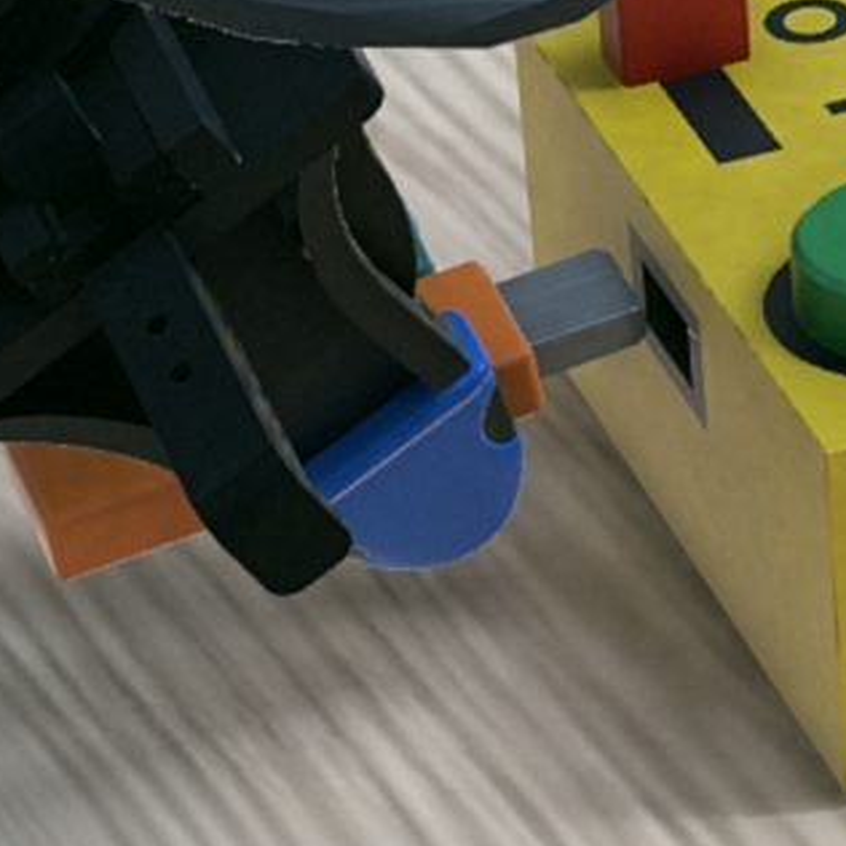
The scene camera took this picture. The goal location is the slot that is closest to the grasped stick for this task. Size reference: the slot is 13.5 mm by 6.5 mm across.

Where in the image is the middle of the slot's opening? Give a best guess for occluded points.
(667, 324)

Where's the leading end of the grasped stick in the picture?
(629, 291)

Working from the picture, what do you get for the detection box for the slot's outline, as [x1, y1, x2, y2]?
[643, 264, 691, 385]

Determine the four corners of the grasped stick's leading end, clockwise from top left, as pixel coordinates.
(606, 242), (644, 304), (651, 341), (614, 279)

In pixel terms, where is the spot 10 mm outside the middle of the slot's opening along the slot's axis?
(583, 345)

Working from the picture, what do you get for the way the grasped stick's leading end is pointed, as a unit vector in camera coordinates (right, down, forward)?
[0.93, -0.33, 0.16]

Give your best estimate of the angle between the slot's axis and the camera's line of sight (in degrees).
75°

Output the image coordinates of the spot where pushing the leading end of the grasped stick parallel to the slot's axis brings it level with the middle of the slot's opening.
(658, 284)

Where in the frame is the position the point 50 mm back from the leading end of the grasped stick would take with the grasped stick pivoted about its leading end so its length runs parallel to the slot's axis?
(205, 396)

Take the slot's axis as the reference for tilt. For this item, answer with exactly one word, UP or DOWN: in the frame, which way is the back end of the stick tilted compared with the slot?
DOWN

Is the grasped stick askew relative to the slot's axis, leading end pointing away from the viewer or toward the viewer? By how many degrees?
Toward, 5°

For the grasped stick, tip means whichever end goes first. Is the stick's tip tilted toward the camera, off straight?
Yes.

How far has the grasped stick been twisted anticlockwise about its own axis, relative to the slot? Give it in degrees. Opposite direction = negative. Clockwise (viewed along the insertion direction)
-6

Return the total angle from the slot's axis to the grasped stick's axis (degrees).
7°
